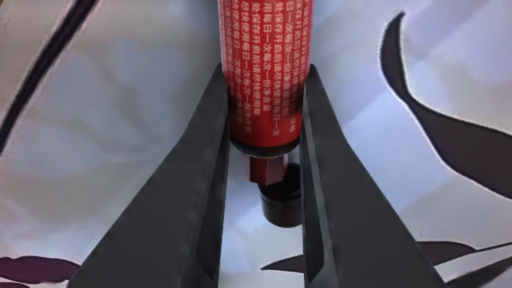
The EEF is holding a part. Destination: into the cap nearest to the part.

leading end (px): (264, 170)
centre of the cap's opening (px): (284, 178)
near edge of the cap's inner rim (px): (287, 193)
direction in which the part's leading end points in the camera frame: [0.01, 0.79, 0.62]
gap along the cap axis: 6.3 mm
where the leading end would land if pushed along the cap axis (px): (266, 183)
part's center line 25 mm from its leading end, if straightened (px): (256, 111)
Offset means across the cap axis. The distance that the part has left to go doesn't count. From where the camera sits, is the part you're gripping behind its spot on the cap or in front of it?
In front
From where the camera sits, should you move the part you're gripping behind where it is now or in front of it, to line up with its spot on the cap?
Behind
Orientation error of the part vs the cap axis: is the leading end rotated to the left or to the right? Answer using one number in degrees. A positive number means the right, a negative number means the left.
-7
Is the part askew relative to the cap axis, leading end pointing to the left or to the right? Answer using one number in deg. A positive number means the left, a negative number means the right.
7
